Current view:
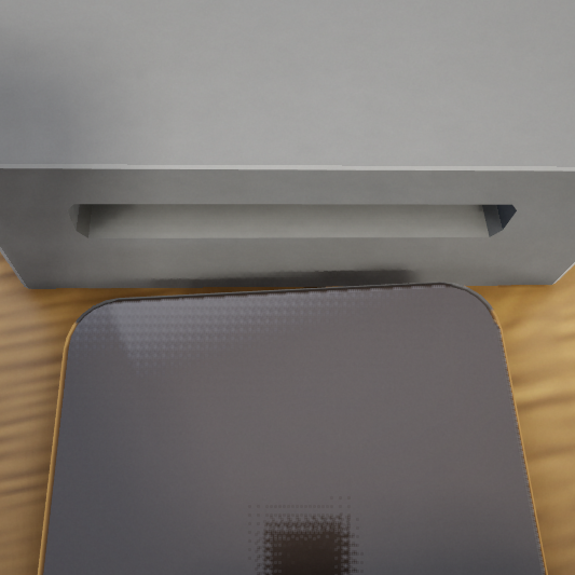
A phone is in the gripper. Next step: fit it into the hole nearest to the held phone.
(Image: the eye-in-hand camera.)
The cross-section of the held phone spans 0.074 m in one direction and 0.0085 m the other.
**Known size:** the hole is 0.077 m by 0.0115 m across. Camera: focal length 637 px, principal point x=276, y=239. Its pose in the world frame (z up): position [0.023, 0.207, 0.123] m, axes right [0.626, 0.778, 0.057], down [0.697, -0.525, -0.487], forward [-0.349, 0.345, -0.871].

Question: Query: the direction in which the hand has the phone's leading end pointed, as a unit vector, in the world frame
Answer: [-0.80, 0.60, 0.07]
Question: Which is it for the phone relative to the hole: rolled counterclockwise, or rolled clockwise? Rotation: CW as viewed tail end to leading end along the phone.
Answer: counterclockwise
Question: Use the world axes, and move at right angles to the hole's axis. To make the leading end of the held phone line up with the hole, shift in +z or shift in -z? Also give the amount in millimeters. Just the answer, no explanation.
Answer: 7.9 mm +z
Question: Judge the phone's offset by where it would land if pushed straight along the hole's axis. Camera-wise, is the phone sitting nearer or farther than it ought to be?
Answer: farther
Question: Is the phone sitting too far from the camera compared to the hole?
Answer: Yes
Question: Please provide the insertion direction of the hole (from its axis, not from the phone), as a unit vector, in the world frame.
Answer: [-0.80, 0.60, 0.00]
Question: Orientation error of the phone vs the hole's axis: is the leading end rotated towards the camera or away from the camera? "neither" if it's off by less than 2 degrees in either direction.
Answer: towards
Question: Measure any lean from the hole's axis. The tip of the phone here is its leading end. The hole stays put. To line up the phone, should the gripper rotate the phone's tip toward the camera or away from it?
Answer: Rotate the tip 4° away from the camera.
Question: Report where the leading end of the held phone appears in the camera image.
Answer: x=278, y=295
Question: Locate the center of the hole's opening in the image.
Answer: x=295, y=221
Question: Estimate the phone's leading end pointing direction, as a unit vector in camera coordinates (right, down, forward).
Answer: [-0.03, -0.90, 0.42]
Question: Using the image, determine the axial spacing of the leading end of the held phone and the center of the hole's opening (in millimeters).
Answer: 10.5
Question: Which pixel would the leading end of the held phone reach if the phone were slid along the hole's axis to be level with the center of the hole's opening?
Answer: x=276, y=243
